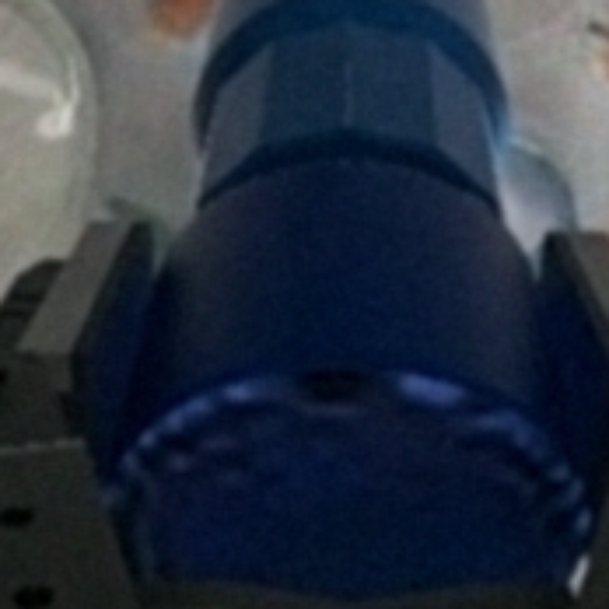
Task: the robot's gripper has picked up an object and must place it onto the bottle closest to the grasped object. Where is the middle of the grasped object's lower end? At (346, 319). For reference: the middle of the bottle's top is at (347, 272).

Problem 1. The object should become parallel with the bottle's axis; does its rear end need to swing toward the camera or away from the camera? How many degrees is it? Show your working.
If it were straight, the object would be seen about 37° from end-on
It's seen about 41° from end-on
Its rear end leans 41 - 37 = 4° away from the camera, so its leading end points toward the camera
Answer: toward, 4°
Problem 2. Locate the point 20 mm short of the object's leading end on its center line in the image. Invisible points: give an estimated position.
(345, 442)
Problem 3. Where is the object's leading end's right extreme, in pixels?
(539, 322)
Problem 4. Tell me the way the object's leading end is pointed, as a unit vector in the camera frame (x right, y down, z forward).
[0.00, -0.60, 0.80]
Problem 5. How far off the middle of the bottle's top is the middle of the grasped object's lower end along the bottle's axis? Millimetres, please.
9.2 mm
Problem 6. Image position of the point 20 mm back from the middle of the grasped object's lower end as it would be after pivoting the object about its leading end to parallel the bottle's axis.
(344, 433)
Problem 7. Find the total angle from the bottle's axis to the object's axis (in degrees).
4°
